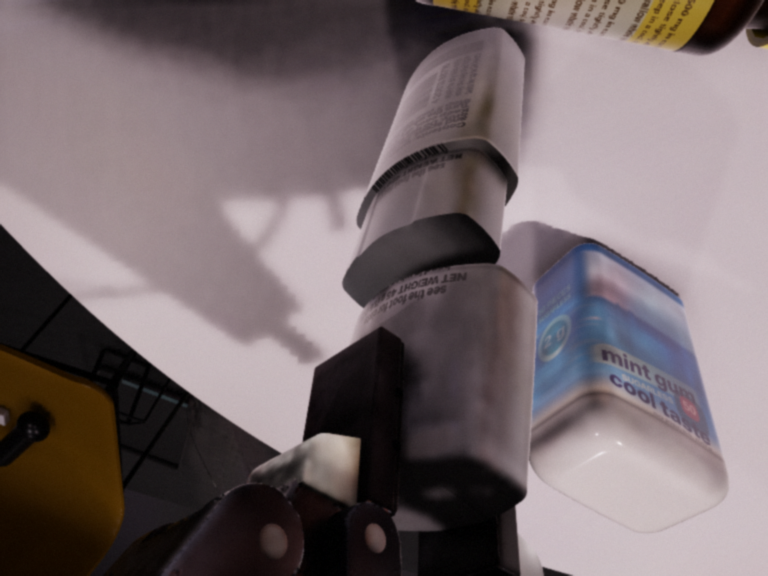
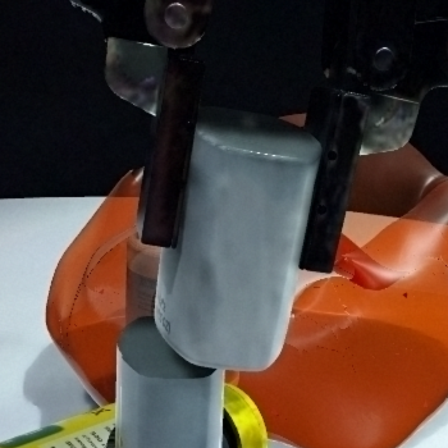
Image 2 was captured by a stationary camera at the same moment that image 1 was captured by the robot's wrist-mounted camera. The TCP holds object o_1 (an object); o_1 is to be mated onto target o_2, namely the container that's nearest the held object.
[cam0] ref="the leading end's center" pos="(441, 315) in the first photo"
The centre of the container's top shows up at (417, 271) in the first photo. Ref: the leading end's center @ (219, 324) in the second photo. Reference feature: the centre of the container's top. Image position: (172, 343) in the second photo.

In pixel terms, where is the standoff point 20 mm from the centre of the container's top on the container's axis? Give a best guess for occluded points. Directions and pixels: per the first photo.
(403, 332)
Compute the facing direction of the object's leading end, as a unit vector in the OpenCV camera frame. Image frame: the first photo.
[0.18, -0.76, 0.63]
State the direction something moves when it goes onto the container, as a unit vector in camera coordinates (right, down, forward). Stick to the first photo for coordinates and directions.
[0.19, -0.68, 0.71]
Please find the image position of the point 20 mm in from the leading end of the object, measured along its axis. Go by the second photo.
(232, 243)
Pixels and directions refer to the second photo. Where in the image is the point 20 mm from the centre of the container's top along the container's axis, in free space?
(175, 261)
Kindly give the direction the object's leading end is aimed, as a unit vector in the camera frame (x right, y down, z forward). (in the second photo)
[-0.18, 0.88, 0.44]
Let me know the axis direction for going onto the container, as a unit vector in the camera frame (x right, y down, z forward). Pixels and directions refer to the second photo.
[-0.09, 0.92, 0.39]
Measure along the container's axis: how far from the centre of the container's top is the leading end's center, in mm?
5.4 mm
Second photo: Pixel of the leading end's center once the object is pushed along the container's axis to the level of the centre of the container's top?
(217, 345)
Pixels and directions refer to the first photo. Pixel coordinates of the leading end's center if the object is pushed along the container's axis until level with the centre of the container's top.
(443, 300)
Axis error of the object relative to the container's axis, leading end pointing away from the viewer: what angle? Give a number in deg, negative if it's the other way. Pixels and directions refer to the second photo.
4
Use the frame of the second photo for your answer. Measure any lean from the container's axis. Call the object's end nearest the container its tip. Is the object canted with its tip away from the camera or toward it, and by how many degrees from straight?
Tip away from the camera, 4°
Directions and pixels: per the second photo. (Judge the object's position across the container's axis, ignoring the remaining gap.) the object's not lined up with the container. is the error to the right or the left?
to the right
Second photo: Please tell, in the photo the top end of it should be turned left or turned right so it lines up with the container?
left
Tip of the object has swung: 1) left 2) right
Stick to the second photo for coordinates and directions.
1
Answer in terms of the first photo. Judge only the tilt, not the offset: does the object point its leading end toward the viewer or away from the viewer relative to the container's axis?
toward
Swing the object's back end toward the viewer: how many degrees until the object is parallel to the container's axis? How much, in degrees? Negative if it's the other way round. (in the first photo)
6
